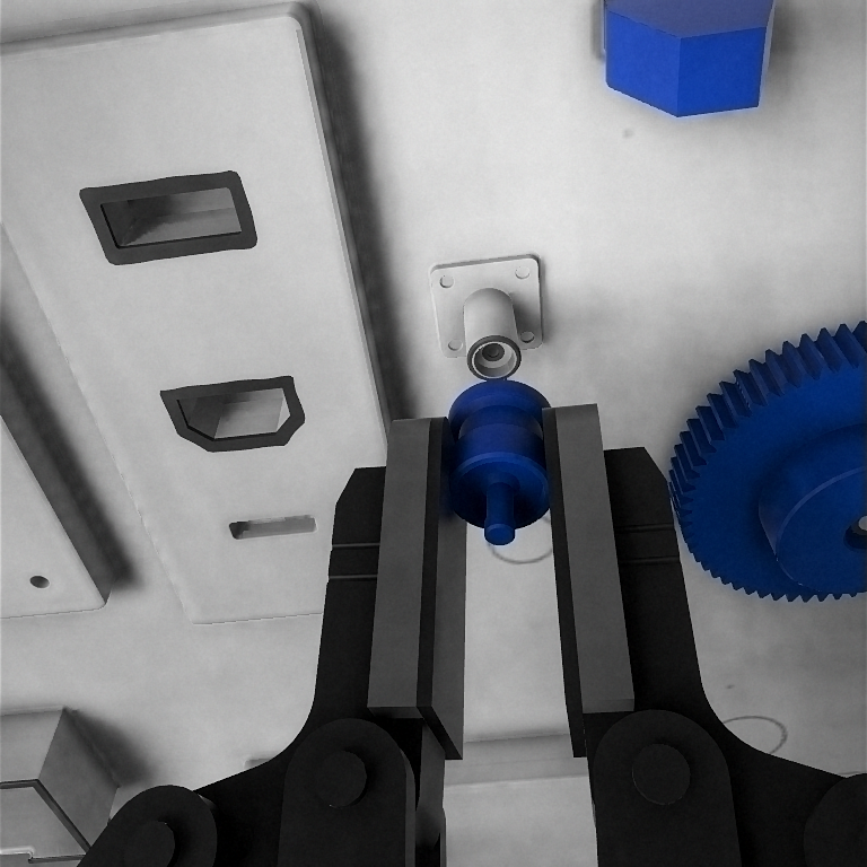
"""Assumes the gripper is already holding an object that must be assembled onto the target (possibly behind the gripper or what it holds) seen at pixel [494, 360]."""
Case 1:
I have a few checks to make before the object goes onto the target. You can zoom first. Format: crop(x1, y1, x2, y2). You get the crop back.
crop(360, 200, 680, 520)
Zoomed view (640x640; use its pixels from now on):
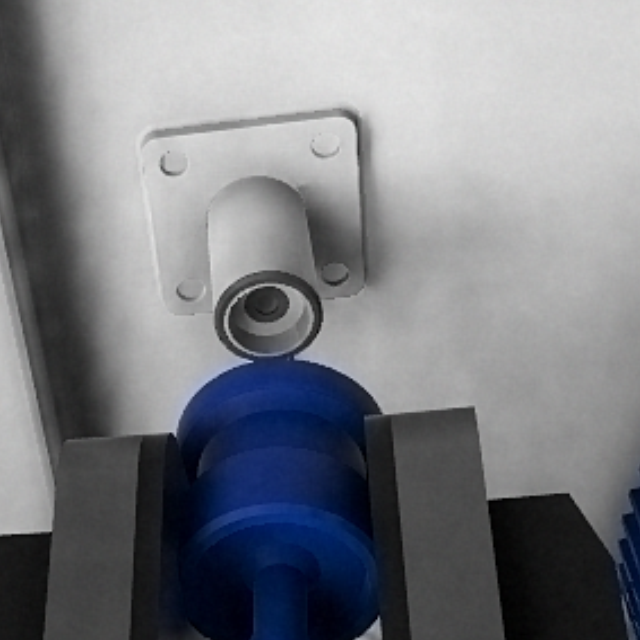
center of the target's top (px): (268, 320)
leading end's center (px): (282, 440)
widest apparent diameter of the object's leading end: 213 px
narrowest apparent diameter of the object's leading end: 165 px
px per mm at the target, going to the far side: 10.7
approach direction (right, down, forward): [-0.01, -0.63, 0.78]
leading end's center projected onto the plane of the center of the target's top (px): (265, 303)
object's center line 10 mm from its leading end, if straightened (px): (293, 536)

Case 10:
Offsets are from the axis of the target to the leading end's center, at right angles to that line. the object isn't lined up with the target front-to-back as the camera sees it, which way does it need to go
back, away from the camera

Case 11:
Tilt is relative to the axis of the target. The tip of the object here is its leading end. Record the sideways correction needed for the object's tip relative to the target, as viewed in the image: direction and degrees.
Left, 4.6°
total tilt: 4.6°
